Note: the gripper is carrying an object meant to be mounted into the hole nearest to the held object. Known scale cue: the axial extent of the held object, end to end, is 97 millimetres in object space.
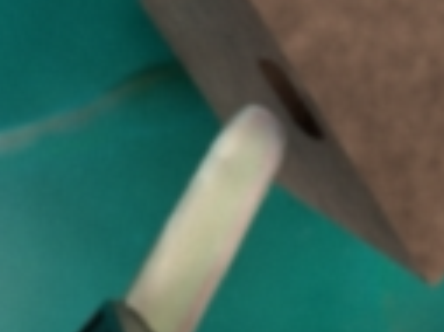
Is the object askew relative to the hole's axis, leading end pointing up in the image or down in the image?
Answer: up

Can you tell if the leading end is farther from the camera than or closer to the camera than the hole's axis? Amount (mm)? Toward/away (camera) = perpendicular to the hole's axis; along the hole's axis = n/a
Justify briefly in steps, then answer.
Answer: Leading end at (267, 113), hole at (290, 99)
Gap along the axis ≈ 4.0 mm
Pushed straight in, it lands at (288, 98)
Its miss has a component of 0.5 px farther from the camera
Scale that way ≈ 1.62 px/mm
Offset = 0.5 / 1.62 = 0.3 mm
Answer: farther, 0.3 mm

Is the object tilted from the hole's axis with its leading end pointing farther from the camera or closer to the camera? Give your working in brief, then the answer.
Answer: If it were straight, the object would be seen about 78° from end-on
It's seen about 74° from end-on
Its tail end leans 78 - 74 = 4° closer to the camera, so its leading end points farther from the camera
Answer: farther
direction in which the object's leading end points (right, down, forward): [0.47, -0.81, 0.34]
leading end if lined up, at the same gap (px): (269, 115)
